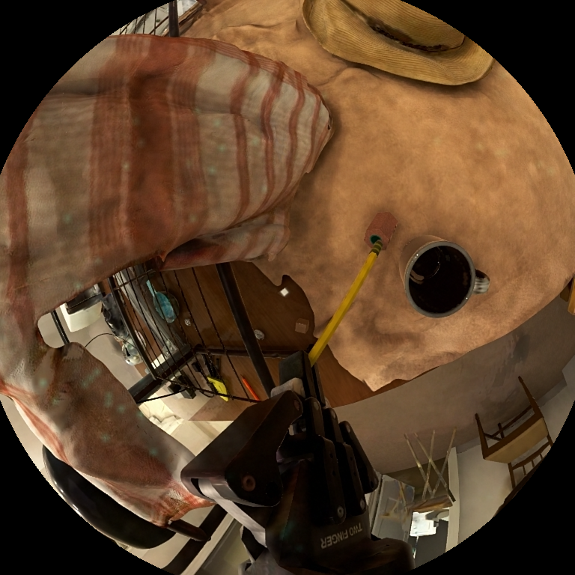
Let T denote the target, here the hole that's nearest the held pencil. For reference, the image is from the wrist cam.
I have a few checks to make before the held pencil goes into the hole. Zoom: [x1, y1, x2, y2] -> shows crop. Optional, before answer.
[340, 180, 440, 280]
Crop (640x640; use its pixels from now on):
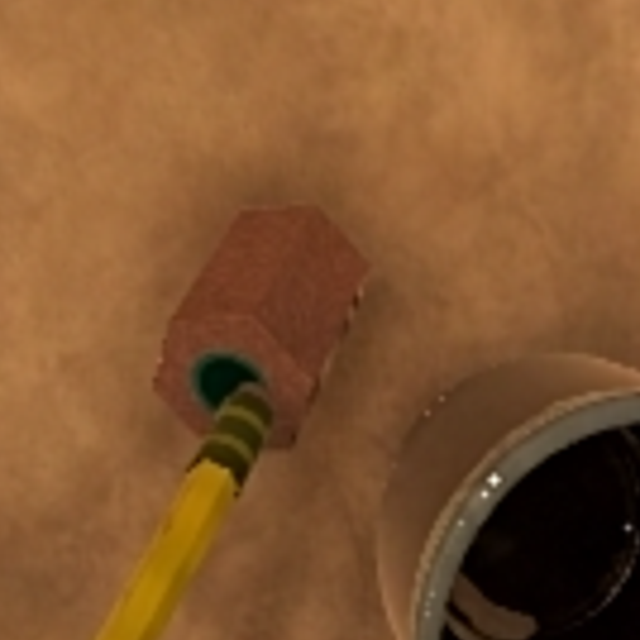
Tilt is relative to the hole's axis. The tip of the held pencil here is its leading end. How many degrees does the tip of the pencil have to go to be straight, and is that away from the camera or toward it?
8°, away from the camera
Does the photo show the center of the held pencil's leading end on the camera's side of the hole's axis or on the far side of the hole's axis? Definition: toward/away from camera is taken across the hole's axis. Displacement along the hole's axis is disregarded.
camera's side
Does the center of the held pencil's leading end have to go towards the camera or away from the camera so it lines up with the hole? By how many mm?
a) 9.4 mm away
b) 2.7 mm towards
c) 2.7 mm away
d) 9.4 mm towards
a
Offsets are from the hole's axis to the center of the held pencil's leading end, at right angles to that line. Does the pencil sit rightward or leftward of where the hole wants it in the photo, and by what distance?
Rightward, 4.2 mm
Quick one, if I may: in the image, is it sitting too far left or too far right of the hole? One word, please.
right
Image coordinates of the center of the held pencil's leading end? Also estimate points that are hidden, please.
(258, 395)
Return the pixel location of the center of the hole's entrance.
(230, 387)
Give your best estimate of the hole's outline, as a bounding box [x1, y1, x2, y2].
[199, 358, 261, 415]
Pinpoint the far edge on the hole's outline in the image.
(218, 409)
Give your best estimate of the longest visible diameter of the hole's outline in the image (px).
67 px
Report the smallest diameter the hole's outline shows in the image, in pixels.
51 px
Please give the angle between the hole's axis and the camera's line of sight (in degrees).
39 degrees
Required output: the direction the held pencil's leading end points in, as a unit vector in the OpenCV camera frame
[0.57, -0.76, 0.32]
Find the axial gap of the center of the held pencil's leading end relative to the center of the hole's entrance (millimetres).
9.8 mm
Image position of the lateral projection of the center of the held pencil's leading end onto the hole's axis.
(209, 423)
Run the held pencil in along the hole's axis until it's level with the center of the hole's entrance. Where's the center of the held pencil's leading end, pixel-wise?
(277, 359)
